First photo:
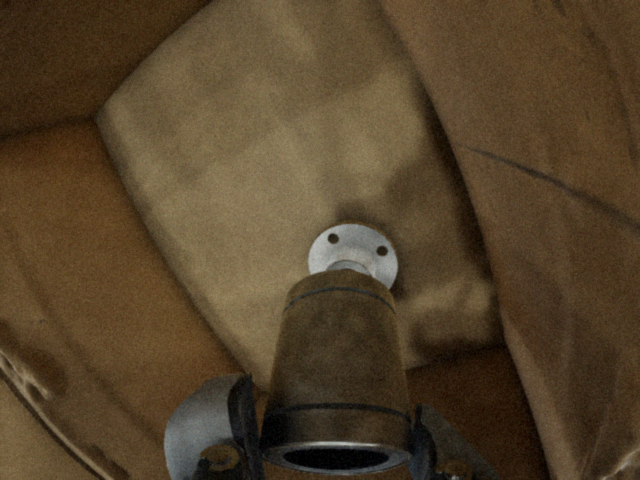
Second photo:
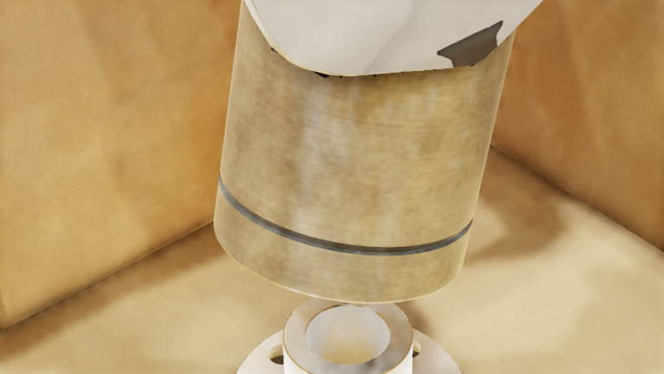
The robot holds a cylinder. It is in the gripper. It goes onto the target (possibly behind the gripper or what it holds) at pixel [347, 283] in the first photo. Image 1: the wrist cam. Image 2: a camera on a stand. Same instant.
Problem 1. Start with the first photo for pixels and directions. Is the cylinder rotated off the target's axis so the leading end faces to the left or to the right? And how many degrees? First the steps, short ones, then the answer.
Leading end at x=339, y=310
50 mm back along its center line: x=337, y=411
If it were straight, that would be at x=313, y=394
The difference has a component of 28.9 px to the right
At about 2.87 px/mm, that's 28.9 / 2.87 = 10.1 mm
Its tail end leans asin(10.1 / 50) = 12° that way, so its leading end points to the left
=> Left, 12°

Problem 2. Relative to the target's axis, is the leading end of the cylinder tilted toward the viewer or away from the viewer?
Toward

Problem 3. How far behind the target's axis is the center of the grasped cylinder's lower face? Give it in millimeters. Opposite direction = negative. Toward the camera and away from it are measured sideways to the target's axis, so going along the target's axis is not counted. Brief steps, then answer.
The first photo: leading end at x=339, y=310, target at x=347, y=283
The second photo: leading end at x=338, y=238, target at x=347, y=333
Let g be the gap along the axis, d the offset away from the first photo's camera, and s the offset to the right in the first photo
s ≈ -0.2 mm
In the first photo it looks 13.0 mm out along the axis: 0.53 g + 0.85 d = 13.0
In the second photo it looks 19.2 mm out along the axis: 0.72 g + 0.03 d + 0.7 s = 19.2
Solving: g = 26.9 mm, d = -1.5 mm
=> -1.5
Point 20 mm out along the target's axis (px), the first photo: x=341, y=304
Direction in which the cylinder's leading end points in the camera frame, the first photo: [0.05, -0.58, 0.81]
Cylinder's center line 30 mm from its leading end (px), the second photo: x=362, y=102
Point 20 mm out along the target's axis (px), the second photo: x=346, y=263
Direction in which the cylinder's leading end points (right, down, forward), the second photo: [-0.15, 0.89, 0.42]
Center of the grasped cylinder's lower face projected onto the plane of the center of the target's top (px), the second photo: x=340, y=334
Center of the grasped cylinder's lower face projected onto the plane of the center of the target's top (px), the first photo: x=347, y=281

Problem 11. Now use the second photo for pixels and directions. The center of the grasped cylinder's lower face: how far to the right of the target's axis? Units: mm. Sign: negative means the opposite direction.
-1.6

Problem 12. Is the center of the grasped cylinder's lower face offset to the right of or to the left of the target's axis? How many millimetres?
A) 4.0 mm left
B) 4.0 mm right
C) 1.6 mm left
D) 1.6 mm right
C
